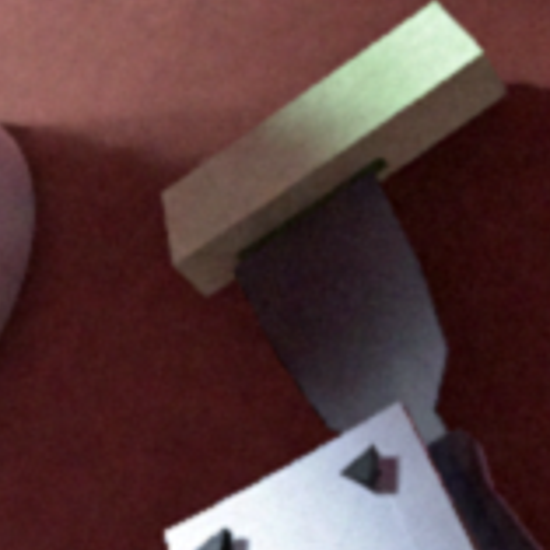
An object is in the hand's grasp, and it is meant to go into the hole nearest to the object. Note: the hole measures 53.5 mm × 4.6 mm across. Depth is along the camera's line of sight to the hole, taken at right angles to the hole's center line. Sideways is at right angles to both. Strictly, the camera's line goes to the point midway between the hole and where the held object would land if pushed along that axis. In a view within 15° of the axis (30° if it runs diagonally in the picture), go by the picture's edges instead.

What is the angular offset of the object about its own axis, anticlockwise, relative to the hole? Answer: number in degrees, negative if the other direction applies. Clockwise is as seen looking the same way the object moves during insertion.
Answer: -1.3

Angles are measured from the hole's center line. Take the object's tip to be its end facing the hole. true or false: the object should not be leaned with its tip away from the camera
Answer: false

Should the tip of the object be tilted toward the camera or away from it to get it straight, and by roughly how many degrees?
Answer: Away from the camera, 3.6°

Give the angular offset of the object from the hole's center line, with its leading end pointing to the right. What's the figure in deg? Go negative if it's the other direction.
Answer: -4.1

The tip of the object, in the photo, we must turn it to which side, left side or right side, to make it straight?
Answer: right

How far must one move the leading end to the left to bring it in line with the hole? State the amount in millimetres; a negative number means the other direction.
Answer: -3

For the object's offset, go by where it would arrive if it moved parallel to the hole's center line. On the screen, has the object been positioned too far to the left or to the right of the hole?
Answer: It has been positioned too far to the left.

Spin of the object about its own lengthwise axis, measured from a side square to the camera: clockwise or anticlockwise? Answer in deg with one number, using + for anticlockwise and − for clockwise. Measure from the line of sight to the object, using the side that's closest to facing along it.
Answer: 9.9

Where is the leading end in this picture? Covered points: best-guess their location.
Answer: (302, 221)

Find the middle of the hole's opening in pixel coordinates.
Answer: (310, 211)

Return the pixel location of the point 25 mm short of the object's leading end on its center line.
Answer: (329, 275)

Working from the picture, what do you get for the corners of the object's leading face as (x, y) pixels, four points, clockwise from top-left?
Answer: (232, 267), (371, 171), (373, 173), (234, 269)

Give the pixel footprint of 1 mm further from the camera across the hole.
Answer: 2.7

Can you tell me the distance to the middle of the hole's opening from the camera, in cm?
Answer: 26.4 cm

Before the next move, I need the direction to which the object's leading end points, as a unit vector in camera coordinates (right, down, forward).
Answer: [-0.23, -0.49, 0.84]

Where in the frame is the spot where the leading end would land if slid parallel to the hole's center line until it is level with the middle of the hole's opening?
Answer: (299, 212)
